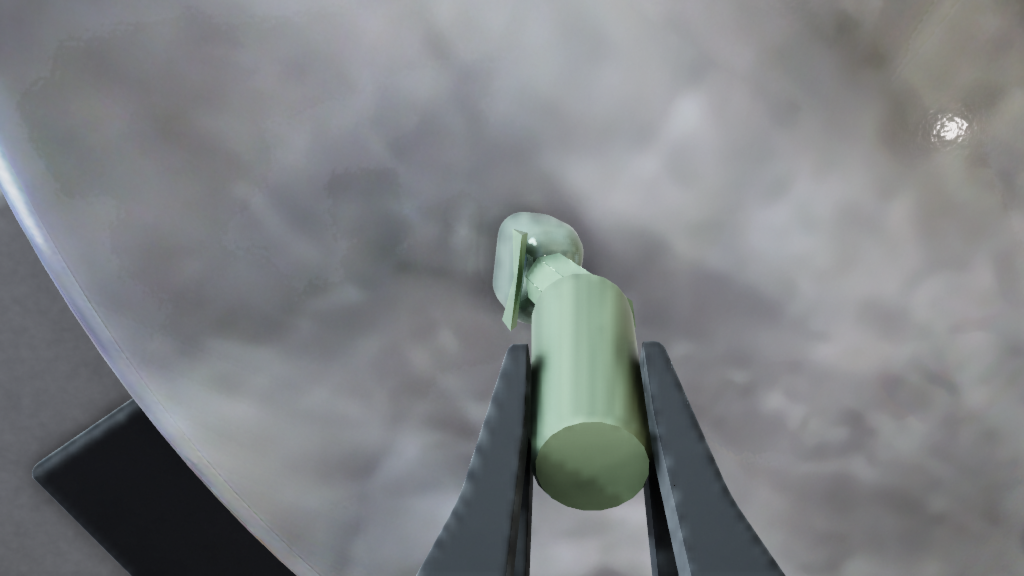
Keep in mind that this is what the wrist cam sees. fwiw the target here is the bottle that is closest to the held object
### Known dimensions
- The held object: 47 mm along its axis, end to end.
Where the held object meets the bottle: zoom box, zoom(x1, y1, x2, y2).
zoom(390, 140, 760, 510)
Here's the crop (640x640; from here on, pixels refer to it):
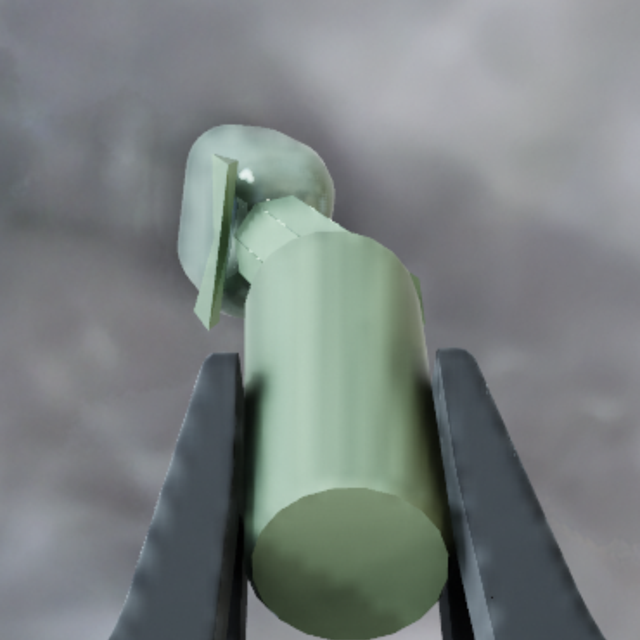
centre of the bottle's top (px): (367, 314)
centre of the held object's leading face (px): (331, 306)
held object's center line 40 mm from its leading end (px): (346, 516)
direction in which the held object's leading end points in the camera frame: [0.05, -0.45, 0.89]
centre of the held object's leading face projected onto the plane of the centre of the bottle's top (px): (314, 291)
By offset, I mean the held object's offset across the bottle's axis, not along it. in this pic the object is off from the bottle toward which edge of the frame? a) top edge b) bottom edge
a
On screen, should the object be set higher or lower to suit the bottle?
lower
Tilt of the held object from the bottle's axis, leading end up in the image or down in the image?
up
